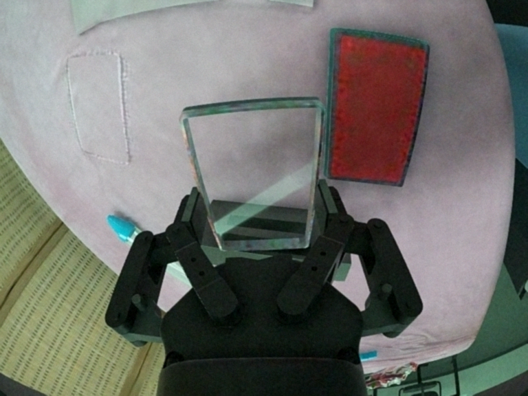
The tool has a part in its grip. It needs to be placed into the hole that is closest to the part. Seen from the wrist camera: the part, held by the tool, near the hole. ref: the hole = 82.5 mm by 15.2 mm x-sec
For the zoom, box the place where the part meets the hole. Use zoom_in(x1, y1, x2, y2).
zoom_in(190, 30, 430, 270)
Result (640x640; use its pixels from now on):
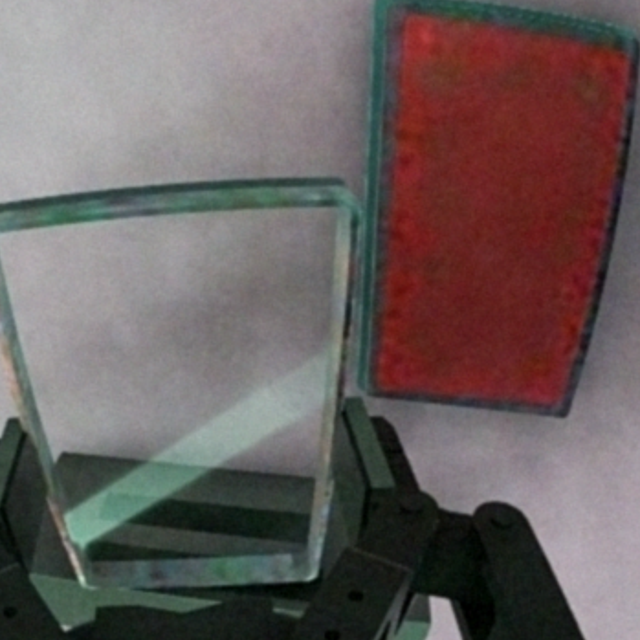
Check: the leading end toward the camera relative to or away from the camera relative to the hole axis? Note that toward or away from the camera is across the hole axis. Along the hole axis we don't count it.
Toward
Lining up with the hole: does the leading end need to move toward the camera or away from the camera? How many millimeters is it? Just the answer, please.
Away, 4 mm
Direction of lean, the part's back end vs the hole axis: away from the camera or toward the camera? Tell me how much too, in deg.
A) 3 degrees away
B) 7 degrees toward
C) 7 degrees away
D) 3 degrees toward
B
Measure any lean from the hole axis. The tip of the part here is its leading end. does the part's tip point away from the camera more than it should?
yes
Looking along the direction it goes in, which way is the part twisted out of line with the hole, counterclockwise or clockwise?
It's twisted 12° counterclockwise out of line.
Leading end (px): (198, 574)
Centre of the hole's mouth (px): (199, 570)
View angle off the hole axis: 41 degrees
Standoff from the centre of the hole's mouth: 2 mm
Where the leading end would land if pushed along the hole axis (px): (198, 579)
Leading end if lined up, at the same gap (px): (199, 566)
